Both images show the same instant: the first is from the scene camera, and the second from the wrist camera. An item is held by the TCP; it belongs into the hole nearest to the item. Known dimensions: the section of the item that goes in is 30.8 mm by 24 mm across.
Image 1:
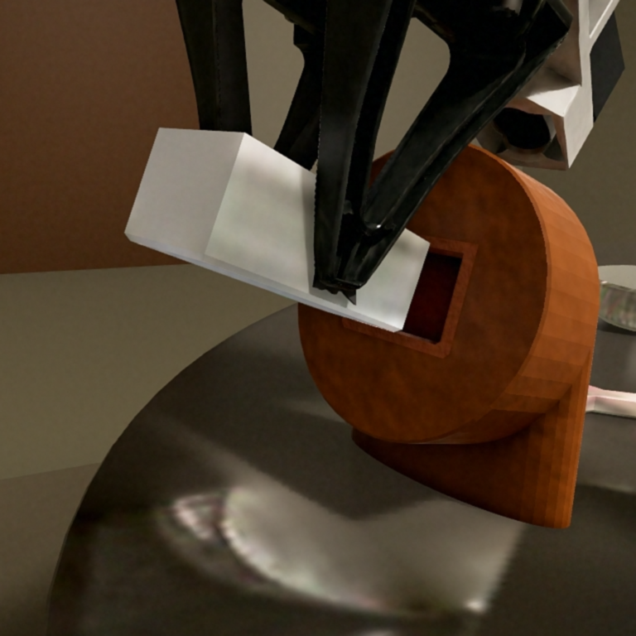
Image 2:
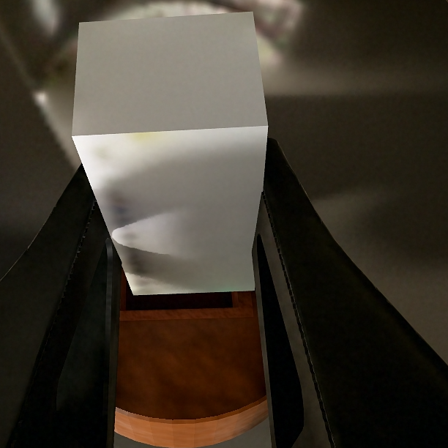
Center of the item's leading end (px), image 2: (191, 249)
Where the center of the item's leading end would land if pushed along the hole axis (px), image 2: (191, 269)
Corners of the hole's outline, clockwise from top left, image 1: (373, 236), (463, 253), (439, 345), (351, 319)
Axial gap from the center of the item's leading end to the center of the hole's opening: 10.7 mm
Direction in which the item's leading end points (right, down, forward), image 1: [0.64, 0.22, 0.73]

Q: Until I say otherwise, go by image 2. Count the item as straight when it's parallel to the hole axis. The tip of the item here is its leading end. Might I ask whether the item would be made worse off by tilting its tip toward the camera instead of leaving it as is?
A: No

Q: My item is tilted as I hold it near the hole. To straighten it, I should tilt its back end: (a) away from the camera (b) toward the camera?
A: a
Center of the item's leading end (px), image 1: (370, 277)

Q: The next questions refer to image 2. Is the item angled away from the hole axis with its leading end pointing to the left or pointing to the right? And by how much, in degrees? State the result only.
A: 1° right
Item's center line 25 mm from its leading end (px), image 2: (190, 201)
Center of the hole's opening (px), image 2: (177, 268)
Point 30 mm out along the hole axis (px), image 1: (330, 267)
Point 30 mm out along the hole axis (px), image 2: (176, 206)
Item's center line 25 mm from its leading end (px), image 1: (308, 250)

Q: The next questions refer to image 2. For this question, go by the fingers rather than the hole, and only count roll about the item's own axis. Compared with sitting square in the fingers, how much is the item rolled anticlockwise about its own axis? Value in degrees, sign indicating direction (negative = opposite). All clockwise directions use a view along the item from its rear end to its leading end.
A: 1
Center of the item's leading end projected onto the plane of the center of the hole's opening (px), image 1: (394, 284)
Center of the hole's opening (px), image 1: (404, 288)

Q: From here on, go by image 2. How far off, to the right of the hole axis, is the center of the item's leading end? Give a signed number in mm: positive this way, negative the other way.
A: 3.6

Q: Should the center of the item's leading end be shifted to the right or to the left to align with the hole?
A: Left

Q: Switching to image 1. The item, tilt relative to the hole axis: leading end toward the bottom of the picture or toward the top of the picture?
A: Down

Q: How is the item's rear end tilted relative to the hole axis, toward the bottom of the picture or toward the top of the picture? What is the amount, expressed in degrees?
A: 5° up
